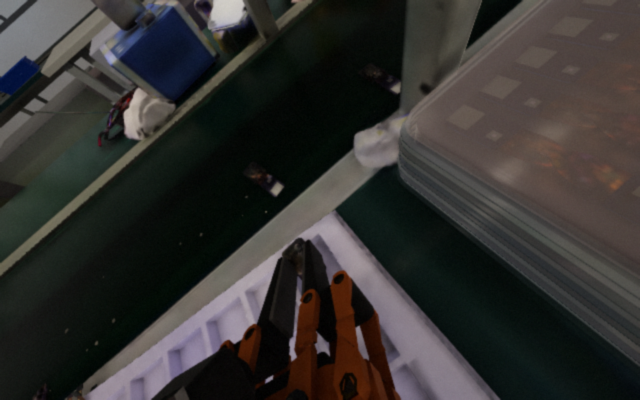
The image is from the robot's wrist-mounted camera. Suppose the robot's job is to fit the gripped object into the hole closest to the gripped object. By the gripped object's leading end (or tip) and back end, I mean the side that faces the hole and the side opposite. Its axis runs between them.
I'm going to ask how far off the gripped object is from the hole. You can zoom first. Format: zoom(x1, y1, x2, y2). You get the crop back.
zoom(230, 180, 390, 340)
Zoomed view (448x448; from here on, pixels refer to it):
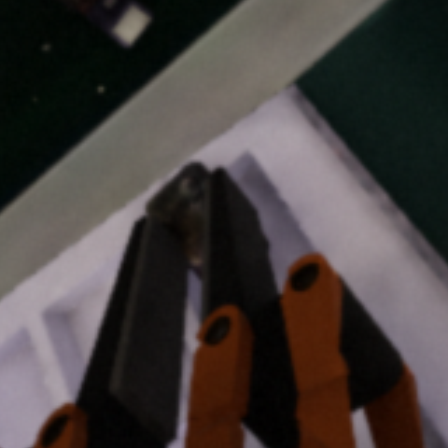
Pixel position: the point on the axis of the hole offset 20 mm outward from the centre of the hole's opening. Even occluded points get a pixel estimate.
(214, 249)
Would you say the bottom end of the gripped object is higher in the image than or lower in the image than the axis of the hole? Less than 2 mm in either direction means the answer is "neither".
higher
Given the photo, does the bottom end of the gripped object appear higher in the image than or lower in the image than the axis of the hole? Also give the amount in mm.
higher, 7 mm
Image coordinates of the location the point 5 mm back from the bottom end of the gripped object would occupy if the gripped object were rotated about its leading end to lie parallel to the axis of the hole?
(200, 225)
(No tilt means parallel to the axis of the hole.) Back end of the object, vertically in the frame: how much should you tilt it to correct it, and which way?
17°, up
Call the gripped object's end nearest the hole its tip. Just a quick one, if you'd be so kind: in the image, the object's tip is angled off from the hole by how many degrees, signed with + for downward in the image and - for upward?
-17°
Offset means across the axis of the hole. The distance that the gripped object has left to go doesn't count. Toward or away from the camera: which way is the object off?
Away from the camera
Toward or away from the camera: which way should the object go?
Toward the camera
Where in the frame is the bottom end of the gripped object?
(206, 226)
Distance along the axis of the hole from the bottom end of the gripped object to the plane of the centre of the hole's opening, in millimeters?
Can't tell exactly at this size: probably 10 to 31 mm. A closer look would help.
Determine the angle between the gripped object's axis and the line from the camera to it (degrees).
20°
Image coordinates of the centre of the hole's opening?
(237, 252)
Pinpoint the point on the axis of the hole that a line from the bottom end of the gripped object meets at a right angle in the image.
(223, 250)
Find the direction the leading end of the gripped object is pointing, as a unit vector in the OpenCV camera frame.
[0.16, 0.06, 0.99]
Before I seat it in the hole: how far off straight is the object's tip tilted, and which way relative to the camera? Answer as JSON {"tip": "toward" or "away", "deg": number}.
{"tip": "away", "deg": 13}
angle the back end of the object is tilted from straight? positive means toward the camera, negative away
+13°
